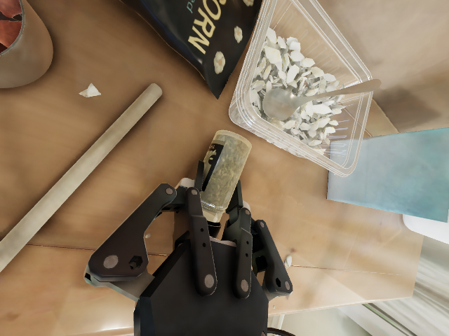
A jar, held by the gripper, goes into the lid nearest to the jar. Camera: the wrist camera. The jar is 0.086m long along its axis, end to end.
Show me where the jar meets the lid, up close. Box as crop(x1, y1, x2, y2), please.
crop(120, 120, 250, 250)
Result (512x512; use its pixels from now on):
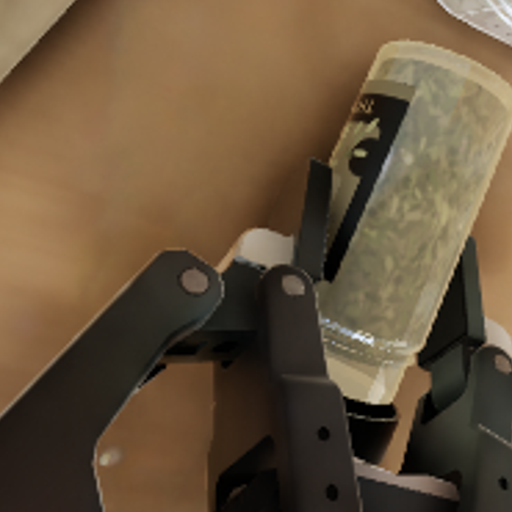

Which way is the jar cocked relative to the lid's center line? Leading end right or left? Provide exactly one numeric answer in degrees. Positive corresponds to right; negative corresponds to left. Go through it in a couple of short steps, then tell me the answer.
Leading end at [325, 370]
50 mm back along its center line: [400, 195]
If it were straight, that would be at [397, 194]
The difference has a component of 2.9 px right
At about 3.69 px/mm, that's 2.9 / 3.69 = 0.8 mm
Its back end leans asin(0.8 / 50) = 1° that way, so its leading end points left
Answer: -1
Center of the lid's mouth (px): [319, 382]
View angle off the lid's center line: 78°
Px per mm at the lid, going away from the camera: 0.8
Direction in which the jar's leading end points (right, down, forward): [-0.38, 0.92, -0.12]
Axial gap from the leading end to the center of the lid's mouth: 2.5 mm
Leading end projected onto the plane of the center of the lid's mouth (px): [322, 380]
